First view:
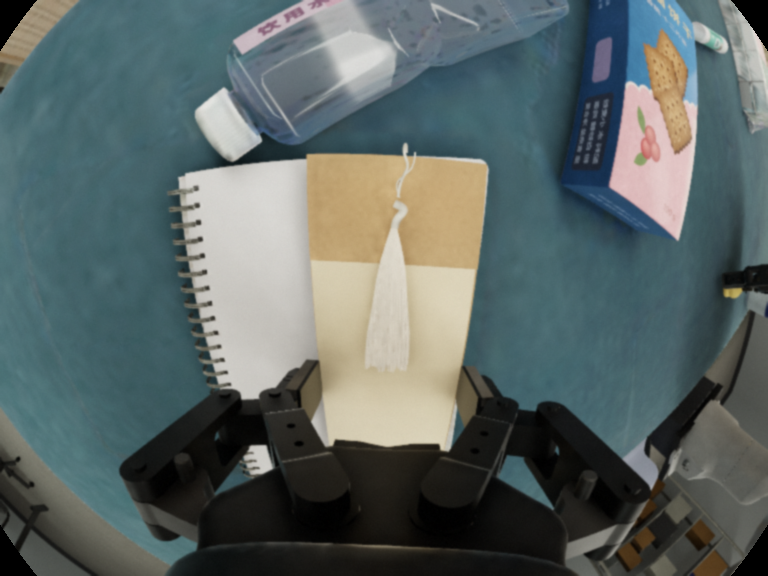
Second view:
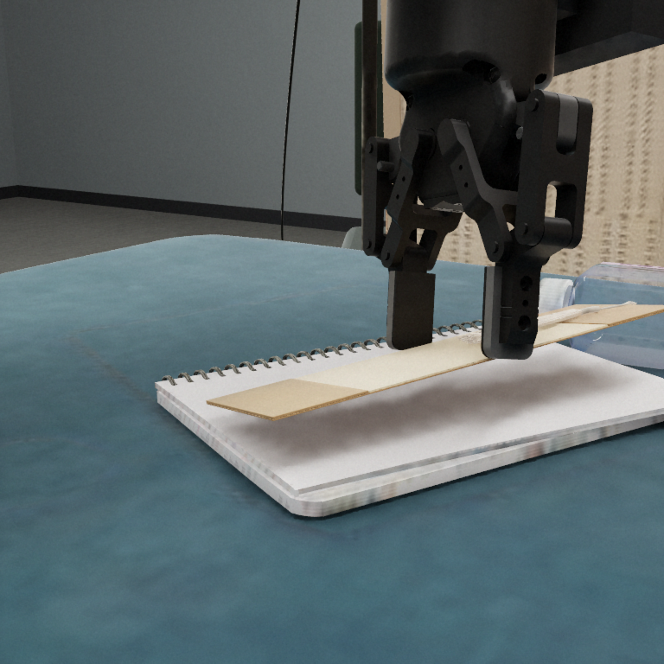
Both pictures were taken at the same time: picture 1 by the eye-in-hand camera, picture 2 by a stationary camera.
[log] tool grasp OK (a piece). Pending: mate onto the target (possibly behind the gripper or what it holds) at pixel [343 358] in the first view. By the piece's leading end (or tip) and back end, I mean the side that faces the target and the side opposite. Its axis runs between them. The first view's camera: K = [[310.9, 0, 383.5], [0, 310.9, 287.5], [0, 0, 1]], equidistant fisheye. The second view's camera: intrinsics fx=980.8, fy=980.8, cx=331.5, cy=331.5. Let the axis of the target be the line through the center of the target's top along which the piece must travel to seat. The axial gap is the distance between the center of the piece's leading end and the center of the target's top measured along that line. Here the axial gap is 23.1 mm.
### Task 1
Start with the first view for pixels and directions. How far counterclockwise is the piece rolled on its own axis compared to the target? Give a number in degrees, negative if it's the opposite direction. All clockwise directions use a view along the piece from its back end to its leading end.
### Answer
-1

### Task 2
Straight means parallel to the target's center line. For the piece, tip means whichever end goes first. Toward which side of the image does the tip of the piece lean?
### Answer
Right

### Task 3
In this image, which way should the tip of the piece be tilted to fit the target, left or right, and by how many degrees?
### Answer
Left, 13 degrees

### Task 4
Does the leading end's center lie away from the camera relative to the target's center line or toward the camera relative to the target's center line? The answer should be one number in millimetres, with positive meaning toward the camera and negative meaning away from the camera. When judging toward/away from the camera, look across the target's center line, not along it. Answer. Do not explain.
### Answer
-3.4

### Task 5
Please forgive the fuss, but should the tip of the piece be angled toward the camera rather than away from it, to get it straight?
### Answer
No

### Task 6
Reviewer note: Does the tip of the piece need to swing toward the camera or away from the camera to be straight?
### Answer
The tip needs to swing 2° away from the camera.

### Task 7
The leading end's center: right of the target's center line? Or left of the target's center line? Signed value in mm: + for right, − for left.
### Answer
21.2
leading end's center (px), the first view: (389, 379)
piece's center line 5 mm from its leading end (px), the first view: (389, 385)
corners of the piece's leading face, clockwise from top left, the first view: (307, 148), (486, 153), (433, 492), (336, 487)
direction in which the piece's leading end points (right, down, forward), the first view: [0.05, -0.37, 0.93]
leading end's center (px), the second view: (456, 353)
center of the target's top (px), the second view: (427, 388)
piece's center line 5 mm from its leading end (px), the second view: (454, 342)
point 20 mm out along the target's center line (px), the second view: (428, 348)
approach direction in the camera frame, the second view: [0.01, 0.96, 0.27]
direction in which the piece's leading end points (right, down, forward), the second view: [0.17, 0.98, 0.12]
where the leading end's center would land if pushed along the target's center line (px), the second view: (455, 402)
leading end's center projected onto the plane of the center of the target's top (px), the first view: (382, 356)

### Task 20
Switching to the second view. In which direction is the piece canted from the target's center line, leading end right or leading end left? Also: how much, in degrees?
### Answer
right, 10°

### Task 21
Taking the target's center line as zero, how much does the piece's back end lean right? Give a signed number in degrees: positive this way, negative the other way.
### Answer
-10

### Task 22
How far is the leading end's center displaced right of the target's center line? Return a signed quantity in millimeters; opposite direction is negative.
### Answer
12.6

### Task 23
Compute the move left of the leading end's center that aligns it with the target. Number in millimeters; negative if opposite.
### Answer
12.6
